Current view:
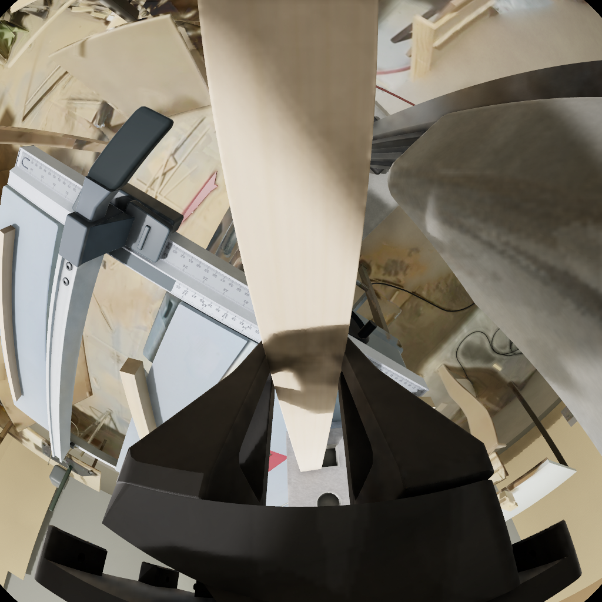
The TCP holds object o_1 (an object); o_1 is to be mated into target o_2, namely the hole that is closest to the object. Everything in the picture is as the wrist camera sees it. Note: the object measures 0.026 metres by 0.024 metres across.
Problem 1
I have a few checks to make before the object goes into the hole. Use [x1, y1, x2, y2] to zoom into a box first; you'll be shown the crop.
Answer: [250, 410, 350, 510]
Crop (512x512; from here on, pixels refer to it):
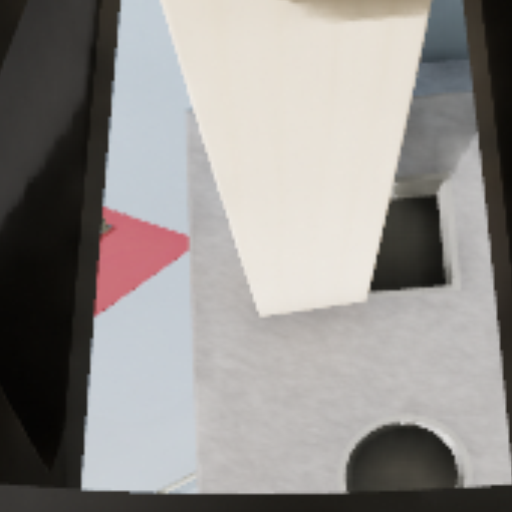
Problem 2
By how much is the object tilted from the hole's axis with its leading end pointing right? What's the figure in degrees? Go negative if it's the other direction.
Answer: -1
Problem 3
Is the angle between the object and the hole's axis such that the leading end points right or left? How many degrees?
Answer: Left, 1 deg
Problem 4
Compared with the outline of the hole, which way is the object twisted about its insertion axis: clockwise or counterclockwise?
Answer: It's twisted counterclockwise.
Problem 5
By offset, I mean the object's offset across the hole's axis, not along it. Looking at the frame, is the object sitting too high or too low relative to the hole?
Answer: Too low
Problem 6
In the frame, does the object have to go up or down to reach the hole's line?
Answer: It has to go up in the frame.
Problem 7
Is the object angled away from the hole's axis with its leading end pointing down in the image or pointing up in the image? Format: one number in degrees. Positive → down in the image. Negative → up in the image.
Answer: 1
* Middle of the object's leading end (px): (305, 263)
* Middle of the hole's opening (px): (387, 236)
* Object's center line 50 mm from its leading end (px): (303, 227)
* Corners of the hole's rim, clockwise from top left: (322, 187), (443, 178), (453, 285), (329, 295)
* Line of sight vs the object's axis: 9 deg
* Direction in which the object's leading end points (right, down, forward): [0.04, 0.66, 0.75]
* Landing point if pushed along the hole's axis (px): (305, 263)
